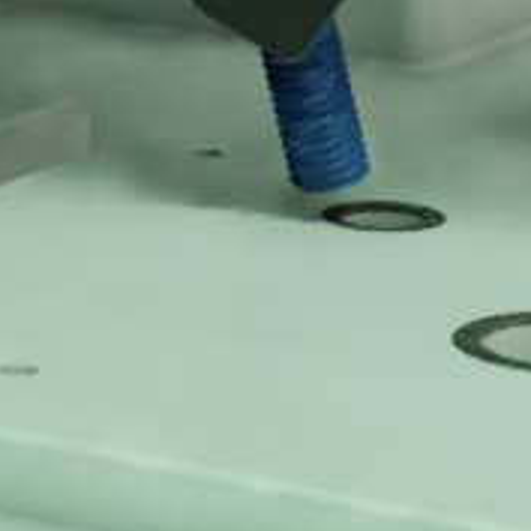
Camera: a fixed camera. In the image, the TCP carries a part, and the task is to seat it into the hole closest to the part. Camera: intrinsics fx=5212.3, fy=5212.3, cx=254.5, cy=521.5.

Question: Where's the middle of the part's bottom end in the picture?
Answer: (330, 176)
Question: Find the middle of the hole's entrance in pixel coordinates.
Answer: (383, 216)
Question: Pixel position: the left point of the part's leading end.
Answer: (291, 183)
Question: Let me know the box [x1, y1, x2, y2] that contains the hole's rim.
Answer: [340, 205, 426, 227]
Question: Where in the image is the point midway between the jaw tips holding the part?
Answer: (243, 3)
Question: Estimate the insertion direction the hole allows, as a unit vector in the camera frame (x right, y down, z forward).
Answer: [-0.03, 0.95, 0.30]
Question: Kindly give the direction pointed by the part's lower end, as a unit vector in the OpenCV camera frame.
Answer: [0.22, 0.84, 0.49]
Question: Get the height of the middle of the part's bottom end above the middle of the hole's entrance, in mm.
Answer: 4 mm
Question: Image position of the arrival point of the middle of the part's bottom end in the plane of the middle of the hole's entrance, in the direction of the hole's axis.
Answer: (329, 218)
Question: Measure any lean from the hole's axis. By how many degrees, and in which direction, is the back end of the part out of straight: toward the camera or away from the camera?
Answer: 13°, toward the camera
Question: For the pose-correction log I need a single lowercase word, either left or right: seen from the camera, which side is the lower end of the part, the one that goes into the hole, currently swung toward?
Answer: right
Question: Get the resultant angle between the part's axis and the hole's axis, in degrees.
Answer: 19°
